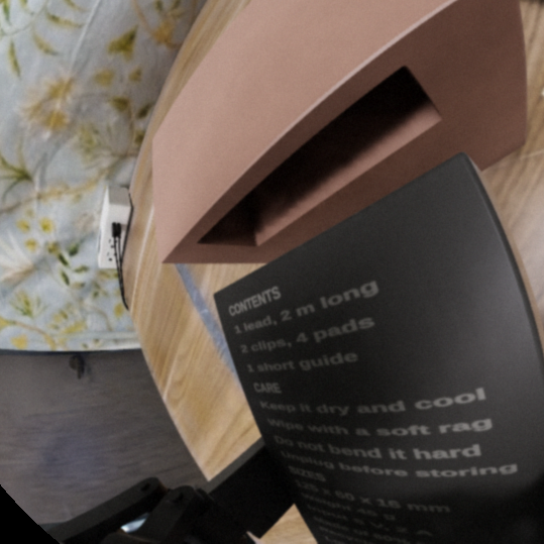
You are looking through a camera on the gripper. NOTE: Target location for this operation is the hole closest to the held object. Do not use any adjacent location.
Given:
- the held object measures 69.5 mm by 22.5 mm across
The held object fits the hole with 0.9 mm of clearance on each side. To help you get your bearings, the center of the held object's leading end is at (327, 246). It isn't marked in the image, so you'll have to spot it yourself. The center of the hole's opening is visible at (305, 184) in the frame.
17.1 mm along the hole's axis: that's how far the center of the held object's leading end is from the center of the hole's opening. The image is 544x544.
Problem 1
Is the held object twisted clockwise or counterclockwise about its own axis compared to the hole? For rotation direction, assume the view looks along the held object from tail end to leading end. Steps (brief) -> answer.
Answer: Across its leading end, its midline runs from (244, 288) to (476, 164)
Matched to the hole, that would run from (238, 289) to (478, 166)
So it's rolled about 3° counterclockwise
Answer: counterclockwise
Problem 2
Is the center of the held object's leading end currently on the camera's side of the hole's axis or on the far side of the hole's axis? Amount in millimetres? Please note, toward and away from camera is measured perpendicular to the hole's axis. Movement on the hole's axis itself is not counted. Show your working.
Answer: Leading end at (327, 246), hole at (305, 184)
Gap along the axis ≈ 17.1 mm
Pushed straight in, it lands at (303, 180)
Its miss has a component of 4.5 px towards the camera
Scale that way ≈ 1.99 px/mm
Offset = 4.5 / 1.99 = 2.3 mm
Answer: camera's side, 2.3 mm
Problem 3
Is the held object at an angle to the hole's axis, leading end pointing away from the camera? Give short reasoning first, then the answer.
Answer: Leading end at (327, 246)
50 mm back along its center line: (398, 448)
If it were straight, that would be at (402, 456)
The difference has a component of 7.8 px away from the camera
At about 1.94 px/mm, that's 7.8 / 1.94 = 4.0 mm
Its tail end leans asin(4.0 / 50) = 5° that way, so its leading end points towards the camera
Answer: no
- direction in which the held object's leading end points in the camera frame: [-0.32, -0.91, 0.28]
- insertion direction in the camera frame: [-0.32, -0.88, 0.35]
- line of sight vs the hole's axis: 61°
